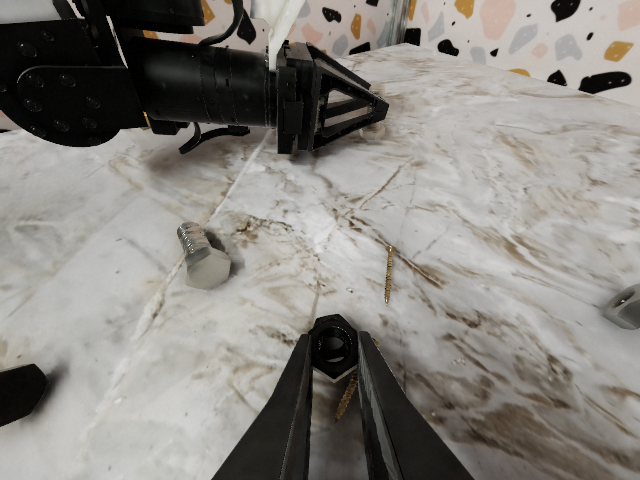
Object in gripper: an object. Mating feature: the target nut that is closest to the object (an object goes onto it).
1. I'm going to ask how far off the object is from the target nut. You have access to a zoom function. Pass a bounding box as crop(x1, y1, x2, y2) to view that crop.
crop(280, 240, 460, 420)
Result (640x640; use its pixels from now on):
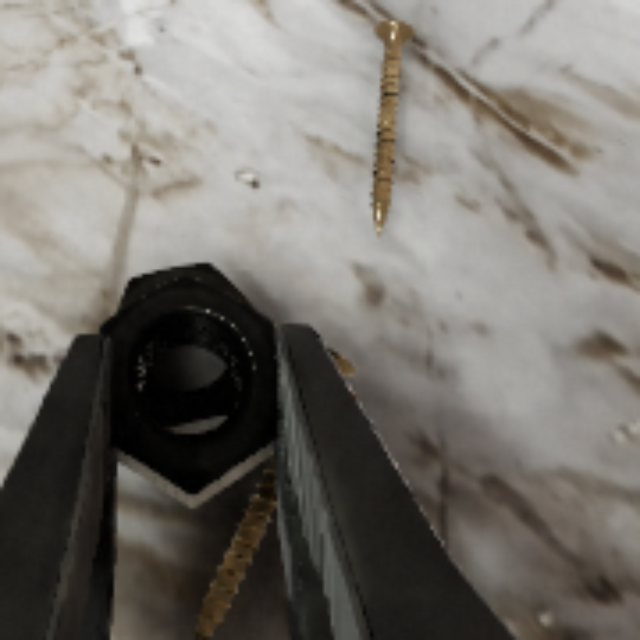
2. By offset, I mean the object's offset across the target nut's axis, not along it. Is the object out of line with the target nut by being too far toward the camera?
Yes
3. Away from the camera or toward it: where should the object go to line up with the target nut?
Away from it
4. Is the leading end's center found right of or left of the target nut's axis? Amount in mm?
right, 0.5 mm
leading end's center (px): (189, 398)
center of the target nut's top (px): (184, 339)
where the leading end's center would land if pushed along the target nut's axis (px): (189, 409)
